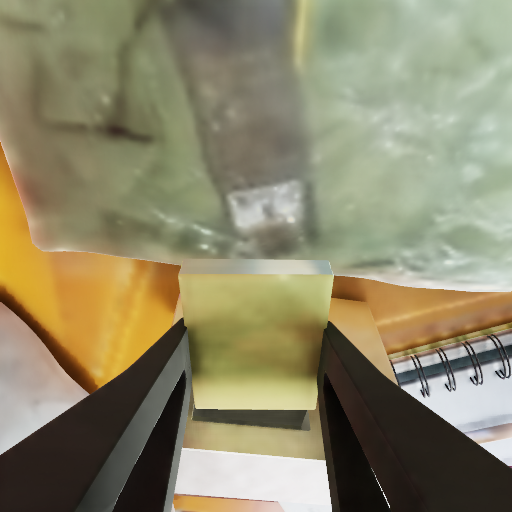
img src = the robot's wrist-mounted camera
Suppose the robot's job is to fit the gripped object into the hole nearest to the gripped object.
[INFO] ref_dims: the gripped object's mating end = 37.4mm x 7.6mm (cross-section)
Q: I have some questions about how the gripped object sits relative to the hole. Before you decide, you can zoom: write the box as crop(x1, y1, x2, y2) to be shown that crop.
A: crop(90, 210, 340, 460)
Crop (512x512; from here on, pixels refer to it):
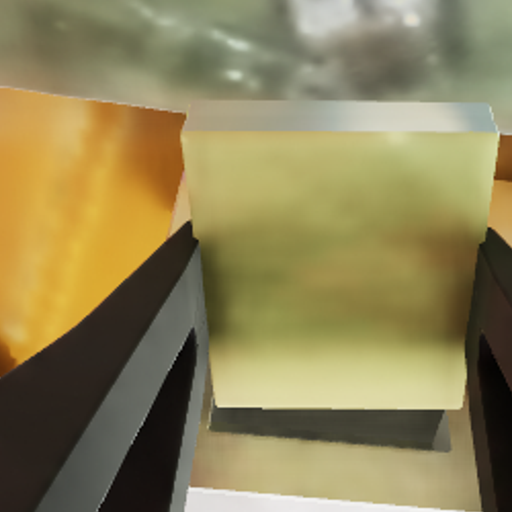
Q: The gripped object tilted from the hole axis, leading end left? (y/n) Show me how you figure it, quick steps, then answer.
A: Leading end at (338, 390)
50 mm back along its center line: (341, 122)
If it were straight, that would be at (403, 131)
The difference has a component of 62.2 px left
At about 8.2 px/mm, that's 62.2 / 8.2 = 7.6 mm
Its rear end leans asin(7.6 / 50) = 9° that way, so its leading end points right
=> No
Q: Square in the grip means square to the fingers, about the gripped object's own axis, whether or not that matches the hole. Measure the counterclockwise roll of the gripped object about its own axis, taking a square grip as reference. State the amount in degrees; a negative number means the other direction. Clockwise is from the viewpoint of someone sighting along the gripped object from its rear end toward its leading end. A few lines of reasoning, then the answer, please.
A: Across its leading end, its midline runs from (218, 390) to (459, 391)
Square in the fingers, that would run from (218, 389) to (459, 392)
So it's rolled about 0°
=> 0
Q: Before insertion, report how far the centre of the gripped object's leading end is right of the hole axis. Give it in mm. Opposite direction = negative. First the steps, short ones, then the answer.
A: Leading end at (338, 390), hole at (331, 418)
Gap along the axis ≈ 7.2 mm
Pushed straight in, it lands at (331, 419)
Its miss has a component of 0.6 px right
Scale that way ≈ 6.29 px/mm
Offset = 0.6 / 6.29 = 0.1 mm
=> 0.1
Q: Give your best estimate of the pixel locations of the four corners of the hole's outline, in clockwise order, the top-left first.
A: (214, 383), (446, 406), (452, 454), (206, 431)
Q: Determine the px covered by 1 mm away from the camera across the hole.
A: 5.4
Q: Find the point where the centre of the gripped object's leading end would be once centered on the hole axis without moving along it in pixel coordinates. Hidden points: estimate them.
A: (338, 390)
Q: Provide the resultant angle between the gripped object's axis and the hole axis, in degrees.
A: 9°
